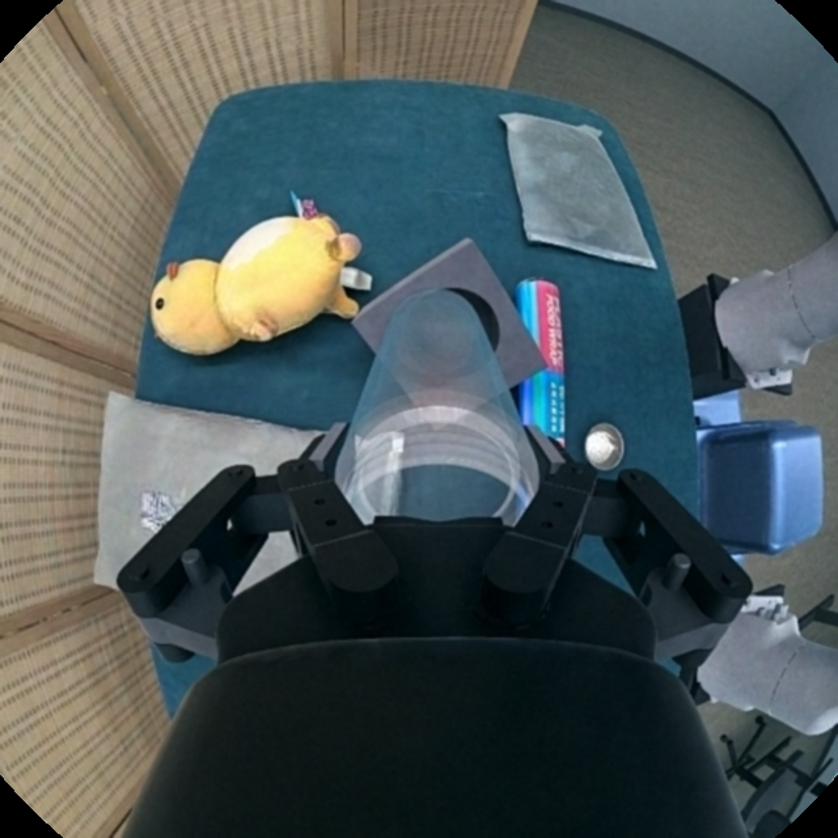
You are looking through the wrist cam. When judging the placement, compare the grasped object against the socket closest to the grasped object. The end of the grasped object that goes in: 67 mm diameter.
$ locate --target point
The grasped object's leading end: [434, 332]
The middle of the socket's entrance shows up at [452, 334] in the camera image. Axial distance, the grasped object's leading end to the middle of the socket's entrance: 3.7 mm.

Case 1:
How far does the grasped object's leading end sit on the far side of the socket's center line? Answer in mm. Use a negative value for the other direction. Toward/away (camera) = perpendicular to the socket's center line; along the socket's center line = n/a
-4
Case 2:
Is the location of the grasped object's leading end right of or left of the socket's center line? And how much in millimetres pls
left, 13 mm
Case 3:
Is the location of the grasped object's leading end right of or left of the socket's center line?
left
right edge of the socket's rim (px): [499, 332]
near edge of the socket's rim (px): [449, 287]
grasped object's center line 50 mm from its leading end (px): [435, 357]
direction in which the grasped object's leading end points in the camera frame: [0.03, -0.51, 0.86]
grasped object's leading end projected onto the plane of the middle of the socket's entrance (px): [434, 330]
